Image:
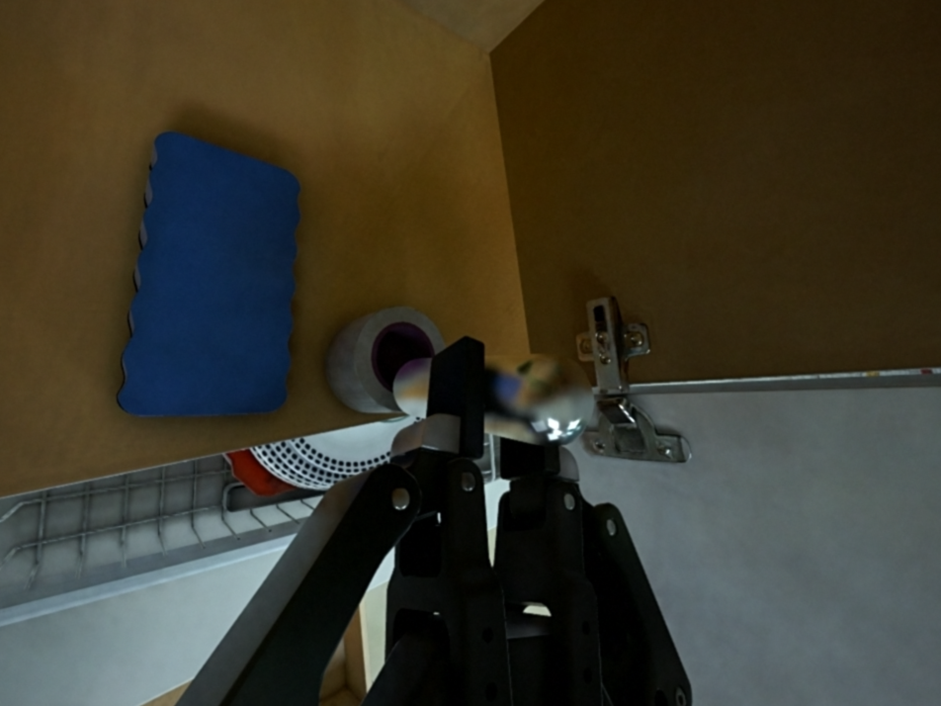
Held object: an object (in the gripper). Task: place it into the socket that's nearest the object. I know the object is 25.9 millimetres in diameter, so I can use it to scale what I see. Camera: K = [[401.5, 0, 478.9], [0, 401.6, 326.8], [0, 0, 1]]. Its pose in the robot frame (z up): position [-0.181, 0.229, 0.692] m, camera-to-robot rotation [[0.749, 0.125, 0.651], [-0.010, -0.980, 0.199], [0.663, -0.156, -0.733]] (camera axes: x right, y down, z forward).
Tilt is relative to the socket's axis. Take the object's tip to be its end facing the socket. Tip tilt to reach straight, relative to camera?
8° toward the camera.
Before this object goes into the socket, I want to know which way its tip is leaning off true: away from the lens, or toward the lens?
Away from the lens
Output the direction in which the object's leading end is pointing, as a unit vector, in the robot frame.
[0.12, 0.09, -0.99]
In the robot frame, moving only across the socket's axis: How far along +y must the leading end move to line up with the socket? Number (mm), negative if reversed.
14.1
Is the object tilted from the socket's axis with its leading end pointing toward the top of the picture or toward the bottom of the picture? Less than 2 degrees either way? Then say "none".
Up
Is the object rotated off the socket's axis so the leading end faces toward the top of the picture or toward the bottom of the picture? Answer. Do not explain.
Up
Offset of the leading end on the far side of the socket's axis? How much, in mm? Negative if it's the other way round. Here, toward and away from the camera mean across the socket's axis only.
-1.0
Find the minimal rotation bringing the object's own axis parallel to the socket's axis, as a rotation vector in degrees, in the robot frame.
[-5, 7, 0]
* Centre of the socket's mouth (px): (405, 358)
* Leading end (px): (418, 387)
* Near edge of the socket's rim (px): (376, 361)
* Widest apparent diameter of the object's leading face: 58 px
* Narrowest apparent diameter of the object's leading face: 51 px
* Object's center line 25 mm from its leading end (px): (446, 389)
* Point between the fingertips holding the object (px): (492, 362)
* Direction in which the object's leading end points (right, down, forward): [-0.57, 0.08, 0.82]
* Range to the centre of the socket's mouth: 19.5 cm
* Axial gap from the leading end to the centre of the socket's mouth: 10.1 mm
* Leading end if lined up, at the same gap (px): (416, 355)
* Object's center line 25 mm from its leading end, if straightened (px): (452, 384)
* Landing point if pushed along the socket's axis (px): (406, 388)
